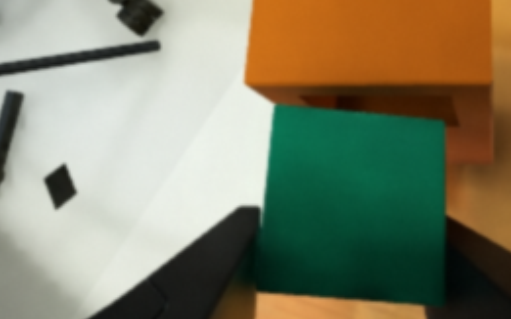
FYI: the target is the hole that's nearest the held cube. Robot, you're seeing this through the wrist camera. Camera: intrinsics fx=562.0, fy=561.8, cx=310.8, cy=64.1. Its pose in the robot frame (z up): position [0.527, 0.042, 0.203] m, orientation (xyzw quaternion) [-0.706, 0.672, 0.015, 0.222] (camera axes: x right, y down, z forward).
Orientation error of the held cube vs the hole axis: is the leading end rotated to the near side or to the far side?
Far side

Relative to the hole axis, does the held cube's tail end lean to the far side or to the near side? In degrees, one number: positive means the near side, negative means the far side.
+3

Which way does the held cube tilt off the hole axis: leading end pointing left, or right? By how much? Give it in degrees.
0°

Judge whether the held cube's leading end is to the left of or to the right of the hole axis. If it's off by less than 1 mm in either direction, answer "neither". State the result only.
Left

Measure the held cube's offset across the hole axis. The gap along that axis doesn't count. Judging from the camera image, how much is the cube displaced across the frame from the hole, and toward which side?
7 mm toward the left

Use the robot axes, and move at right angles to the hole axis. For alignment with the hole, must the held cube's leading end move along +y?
No

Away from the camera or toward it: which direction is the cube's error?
Toward the camera.

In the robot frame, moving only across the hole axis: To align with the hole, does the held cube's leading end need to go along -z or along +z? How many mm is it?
-z, 17 mm

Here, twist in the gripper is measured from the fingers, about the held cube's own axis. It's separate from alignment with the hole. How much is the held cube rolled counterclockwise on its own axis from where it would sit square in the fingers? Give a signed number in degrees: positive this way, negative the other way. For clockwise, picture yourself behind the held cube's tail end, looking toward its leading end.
-2

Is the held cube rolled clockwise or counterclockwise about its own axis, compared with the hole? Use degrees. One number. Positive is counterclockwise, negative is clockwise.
-22

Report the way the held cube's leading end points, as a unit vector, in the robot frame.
[1.00, 0.04, -0.05]

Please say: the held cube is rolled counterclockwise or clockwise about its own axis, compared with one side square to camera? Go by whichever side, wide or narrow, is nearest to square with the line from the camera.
Clockwise

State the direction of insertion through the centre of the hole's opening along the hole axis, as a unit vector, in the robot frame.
[1.00, 0.02, 0.00]
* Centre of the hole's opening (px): (384, 112)
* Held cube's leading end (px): (347, 130)
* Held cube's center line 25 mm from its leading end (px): (340, 268)
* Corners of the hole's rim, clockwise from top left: (296, 95), (451, 95), (459, 126), (334, 124)
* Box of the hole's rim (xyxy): [296, 95, 459, 126]
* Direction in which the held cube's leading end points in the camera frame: [0.08, -0.94, 0.33]
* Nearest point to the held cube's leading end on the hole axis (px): (383, 145)
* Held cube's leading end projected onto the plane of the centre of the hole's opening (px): (350, 92)
